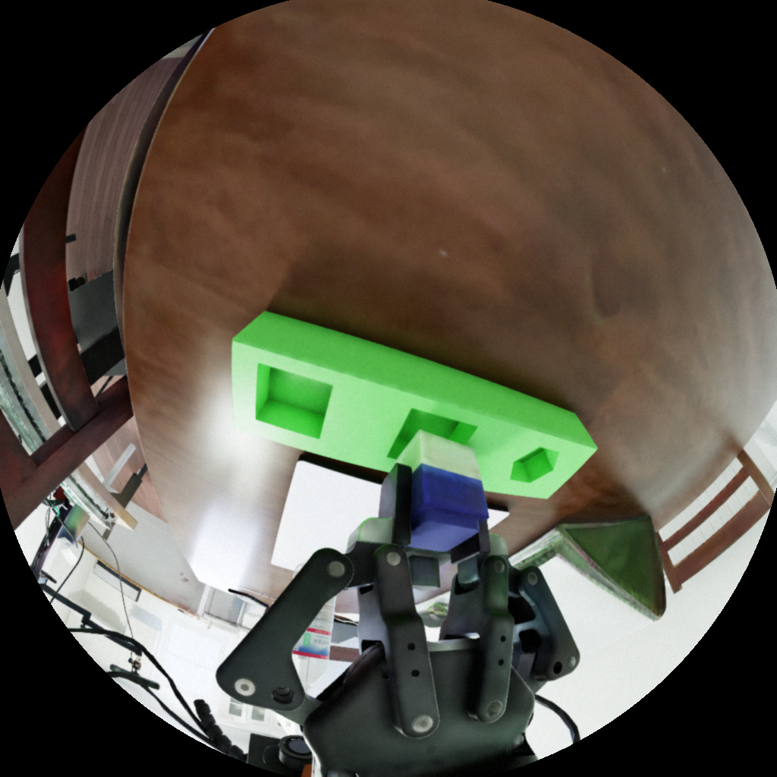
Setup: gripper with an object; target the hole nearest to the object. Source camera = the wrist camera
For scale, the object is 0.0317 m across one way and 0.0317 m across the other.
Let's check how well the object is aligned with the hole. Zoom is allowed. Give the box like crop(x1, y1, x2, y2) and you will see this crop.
crop(330, 320, 560, 550)
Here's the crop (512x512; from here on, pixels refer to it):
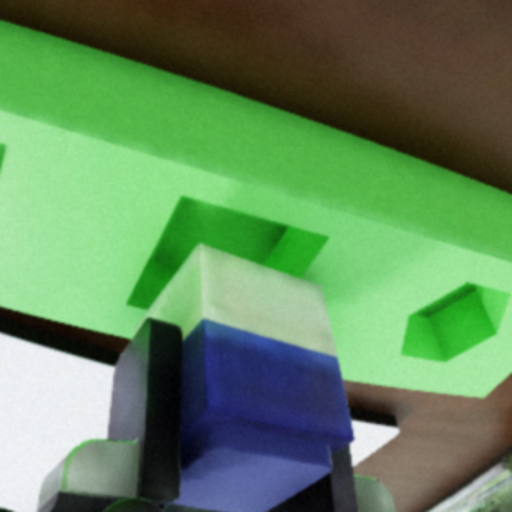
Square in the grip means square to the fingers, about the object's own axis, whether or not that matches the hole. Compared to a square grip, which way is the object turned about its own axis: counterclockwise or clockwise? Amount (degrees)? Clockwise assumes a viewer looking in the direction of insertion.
3° clockwise
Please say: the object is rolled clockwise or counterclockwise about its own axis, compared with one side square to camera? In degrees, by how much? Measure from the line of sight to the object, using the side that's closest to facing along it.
34° clockwise
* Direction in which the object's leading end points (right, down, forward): [0.04, -0.58, 0.81]
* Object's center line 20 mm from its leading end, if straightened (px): [233, 380]
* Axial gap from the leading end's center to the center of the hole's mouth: 3 mm
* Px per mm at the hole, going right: 4.5
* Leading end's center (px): [225, 308]
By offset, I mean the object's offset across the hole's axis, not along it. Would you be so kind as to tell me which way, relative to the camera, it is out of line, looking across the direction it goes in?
Away from the camera
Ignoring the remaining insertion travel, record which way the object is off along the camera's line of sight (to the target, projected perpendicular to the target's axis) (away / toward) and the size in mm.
Away, 8 mm
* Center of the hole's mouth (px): [224, 273]
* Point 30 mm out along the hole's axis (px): [237, 386]
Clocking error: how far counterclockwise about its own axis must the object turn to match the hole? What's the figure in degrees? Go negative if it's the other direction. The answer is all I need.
6
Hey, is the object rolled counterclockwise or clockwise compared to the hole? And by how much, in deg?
6° clockwise
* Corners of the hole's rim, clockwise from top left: [181, 195], [330, 237], [258, 334], [125, 304]
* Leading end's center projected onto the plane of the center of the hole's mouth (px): [224, 298]
